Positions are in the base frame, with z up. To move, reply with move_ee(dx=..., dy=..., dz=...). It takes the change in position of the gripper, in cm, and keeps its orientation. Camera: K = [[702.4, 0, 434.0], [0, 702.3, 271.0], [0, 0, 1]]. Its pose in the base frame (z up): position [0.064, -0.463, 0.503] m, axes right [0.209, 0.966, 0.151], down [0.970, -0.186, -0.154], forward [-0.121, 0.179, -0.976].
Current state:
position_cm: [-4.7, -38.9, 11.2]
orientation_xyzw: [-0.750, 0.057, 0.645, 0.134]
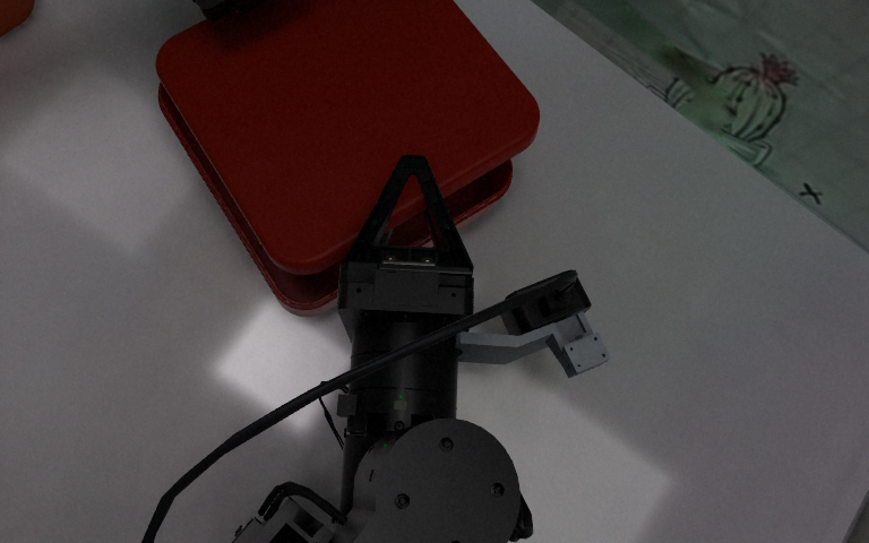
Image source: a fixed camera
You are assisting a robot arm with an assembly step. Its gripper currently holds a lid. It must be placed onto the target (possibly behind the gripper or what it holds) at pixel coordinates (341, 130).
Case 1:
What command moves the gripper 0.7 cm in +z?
move_ee(dx=0.0, dy=0.0, dz=0.7)

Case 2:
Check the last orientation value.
[-0.750, 0.057, 0.645, 0.134]
